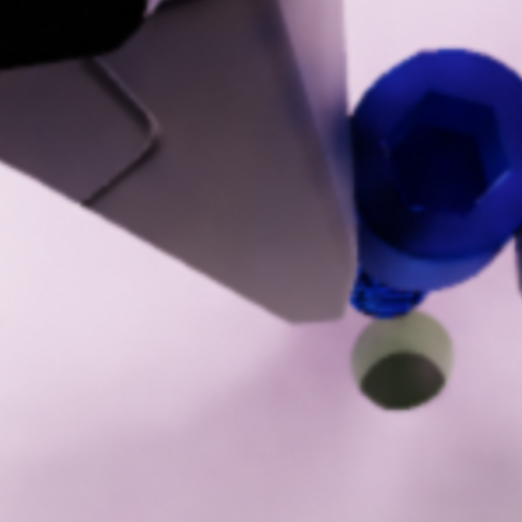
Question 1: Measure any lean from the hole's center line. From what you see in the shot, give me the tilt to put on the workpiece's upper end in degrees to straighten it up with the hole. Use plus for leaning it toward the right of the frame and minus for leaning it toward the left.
-9°
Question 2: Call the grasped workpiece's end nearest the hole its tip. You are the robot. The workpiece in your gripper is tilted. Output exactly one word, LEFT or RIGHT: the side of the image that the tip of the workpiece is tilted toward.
LEFT
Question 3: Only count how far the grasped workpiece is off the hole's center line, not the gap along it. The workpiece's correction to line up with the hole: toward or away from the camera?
Toward
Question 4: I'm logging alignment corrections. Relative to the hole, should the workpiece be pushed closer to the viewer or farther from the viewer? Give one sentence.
It should be pushed closer to the viewer.
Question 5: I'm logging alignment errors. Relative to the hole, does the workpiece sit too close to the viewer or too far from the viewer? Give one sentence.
It sits too far from the viewer.
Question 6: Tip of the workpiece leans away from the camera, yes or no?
Yes
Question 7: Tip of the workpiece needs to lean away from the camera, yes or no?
No
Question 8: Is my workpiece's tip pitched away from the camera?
Yes.
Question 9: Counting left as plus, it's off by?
1.1 mm
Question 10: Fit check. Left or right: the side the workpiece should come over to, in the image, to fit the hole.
Right
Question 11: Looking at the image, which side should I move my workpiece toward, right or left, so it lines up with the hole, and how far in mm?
Right, 1.1 mm
